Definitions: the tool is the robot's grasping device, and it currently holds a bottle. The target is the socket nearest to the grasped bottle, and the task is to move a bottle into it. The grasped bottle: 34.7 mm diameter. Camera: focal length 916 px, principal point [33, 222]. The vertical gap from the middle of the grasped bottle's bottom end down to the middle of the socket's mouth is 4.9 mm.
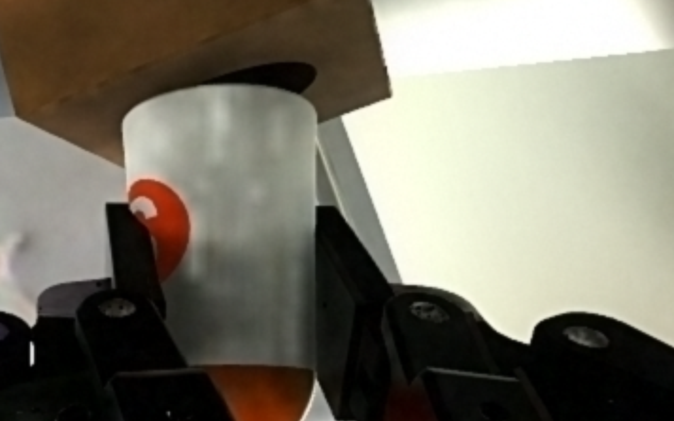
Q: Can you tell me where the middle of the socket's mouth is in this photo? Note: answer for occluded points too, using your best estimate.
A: [223, 104]

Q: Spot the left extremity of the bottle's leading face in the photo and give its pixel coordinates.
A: [124, 128]

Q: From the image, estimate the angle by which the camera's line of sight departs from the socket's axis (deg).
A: 74

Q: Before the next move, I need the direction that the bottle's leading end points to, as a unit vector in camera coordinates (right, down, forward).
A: [0.01, -0.97, 0.25]

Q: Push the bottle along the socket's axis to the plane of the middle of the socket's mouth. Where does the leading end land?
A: [209, 95]

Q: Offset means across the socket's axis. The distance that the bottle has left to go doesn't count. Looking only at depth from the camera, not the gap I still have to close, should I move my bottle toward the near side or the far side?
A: Toward the far side.

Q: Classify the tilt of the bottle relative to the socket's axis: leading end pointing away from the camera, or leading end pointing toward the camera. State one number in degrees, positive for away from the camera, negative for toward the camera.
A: 6

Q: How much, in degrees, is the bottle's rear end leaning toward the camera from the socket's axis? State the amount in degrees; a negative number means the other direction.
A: 6

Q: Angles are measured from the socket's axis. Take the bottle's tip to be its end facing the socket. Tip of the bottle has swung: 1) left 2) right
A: 2

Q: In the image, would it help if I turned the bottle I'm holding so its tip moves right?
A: No
